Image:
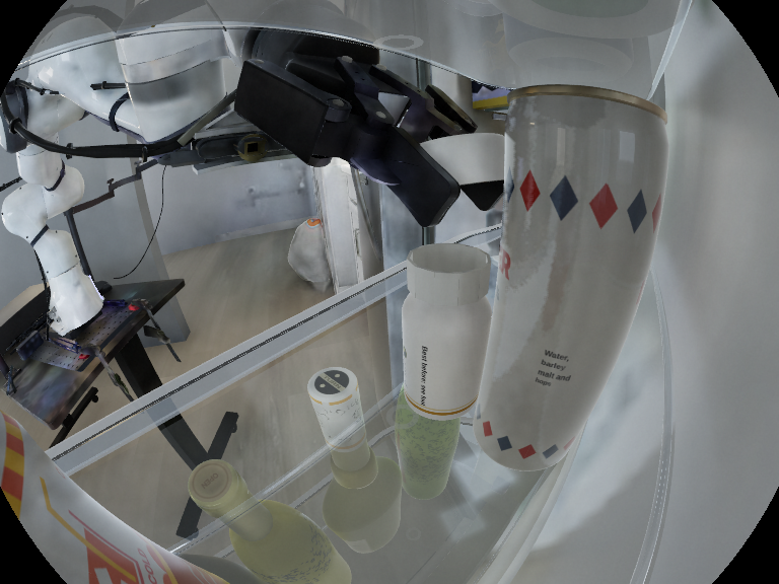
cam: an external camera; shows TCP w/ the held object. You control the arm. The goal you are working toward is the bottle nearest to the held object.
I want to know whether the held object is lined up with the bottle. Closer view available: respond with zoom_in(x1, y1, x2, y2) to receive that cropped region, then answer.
zoom_in(360, 130, 550, 320)
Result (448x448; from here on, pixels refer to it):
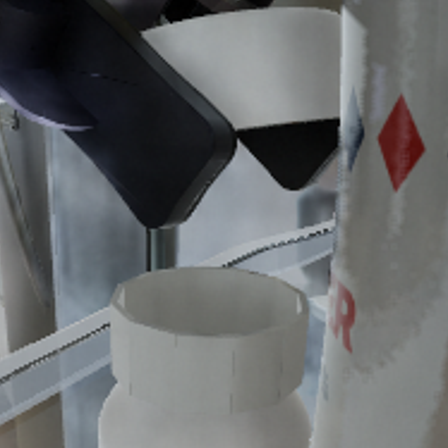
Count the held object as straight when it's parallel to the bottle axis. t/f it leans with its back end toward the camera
false
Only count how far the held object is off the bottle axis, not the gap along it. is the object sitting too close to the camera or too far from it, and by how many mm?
too far from the camera, 6.5 mm
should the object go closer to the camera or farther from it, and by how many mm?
closer to the camera, 6.5 mm
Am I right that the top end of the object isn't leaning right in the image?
Yes
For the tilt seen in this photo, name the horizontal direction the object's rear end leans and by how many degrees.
Left, 10°
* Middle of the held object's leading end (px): (243, 128)
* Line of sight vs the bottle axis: 69 deg
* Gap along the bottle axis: 31.2 mm
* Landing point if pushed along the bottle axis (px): (239, 286)
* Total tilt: 13 deg
